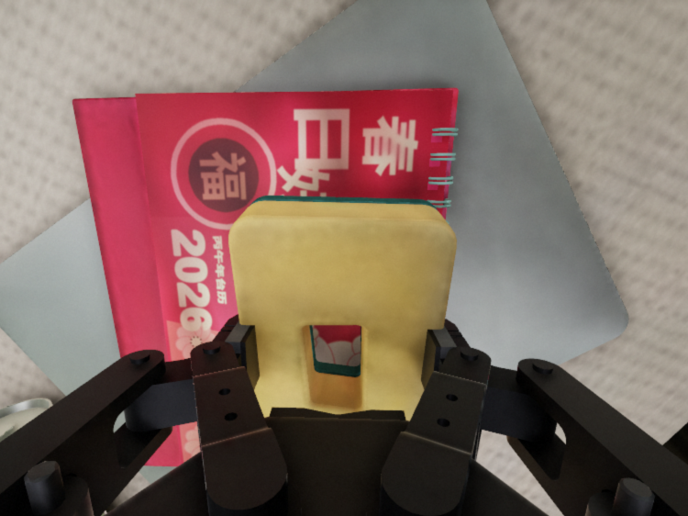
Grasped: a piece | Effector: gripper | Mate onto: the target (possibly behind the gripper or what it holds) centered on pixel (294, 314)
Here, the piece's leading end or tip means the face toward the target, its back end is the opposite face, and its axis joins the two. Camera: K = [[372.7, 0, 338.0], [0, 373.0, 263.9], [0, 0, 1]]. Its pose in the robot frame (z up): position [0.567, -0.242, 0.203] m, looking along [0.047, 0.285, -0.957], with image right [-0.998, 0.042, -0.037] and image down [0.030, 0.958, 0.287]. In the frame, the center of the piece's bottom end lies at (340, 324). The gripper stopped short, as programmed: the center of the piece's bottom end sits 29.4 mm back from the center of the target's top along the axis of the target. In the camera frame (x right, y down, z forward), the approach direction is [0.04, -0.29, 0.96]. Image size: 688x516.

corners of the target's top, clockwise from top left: (128, 88), (454, 89), (418, 482), (181, 473)
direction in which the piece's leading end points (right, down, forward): [0.02, -0.41, 0.91]
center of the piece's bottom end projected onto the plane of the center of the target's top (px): (342, 299)
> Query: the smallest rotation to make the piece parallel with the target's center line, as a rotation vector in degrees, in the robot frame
[8, 0, 0]
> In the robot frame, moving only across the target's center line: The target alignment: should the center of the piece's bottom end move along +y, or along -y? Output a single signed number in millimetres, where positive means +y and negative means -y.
7.8
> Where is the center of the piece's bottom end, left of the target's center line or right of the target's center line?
right
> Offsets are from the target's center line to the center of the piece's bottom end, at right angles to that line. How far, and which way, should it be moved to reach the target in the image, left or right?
22.1 mm left
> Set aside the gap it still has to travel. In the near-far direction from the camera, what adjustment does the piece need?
Move it farther from the camera.
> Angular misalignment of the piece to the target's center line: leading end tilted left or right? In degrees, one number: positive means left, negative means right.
2
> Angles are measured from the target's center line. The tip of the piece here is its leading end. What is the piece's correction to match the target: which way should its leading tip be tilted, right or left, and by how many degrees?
Right, 2 degrees
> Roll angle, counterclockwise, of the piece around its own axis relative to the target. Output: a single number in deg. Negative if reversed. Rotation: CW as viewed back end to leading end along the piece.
-1
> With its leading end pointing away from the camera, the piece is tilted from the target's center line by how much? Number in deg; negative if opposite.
-7
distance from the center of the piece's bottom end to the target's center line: 26.2 mm
